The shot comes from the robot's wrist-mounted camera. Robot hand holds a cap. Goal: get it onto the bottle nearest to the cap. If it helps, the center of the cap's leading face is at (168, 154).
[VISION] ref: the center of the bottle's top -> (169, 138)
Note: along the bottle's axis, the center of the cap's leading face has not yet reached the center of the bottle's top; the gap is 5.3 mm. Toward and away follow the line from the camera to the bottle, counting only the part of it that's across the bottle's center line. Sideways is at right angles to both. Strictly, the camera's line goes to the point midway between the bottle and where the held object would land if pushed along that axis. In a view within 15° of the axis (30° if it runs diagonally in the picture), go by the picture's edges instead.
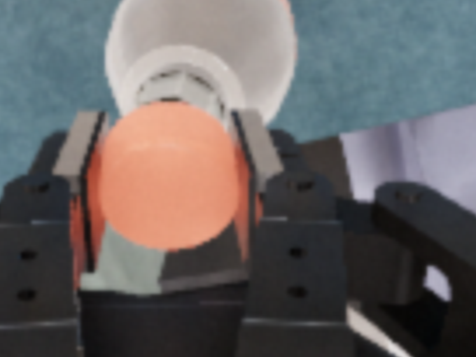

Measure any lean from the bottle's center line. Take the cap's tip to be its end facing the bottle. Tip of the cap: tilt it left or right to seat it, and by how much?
Right by 12°
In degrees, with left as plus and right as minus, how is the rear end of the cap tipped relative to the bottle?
-12°
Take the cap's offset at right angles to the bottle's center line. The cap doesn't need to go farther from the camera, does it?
No, it doesn't.
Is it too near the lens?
No
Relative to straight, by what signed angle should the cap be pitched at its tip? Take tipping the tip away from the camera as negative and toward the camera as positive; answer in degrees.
-8°
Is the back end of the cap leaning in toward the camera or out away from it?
away
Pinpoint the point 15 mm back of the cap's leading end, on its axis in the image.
(169, 196)
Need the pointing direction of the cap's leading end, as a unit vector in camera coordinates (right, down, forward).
[-0.07, -0.50, 0.86]
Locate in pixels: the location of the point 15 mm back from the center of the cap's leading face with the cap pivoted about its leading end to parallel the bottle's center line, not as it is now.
(157, 184)
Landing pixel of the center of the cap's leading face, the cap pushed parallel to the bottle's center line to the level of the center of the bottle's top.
(171, 145)
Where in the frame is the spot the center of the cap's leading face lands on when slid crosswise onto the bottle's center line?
(166, 147)
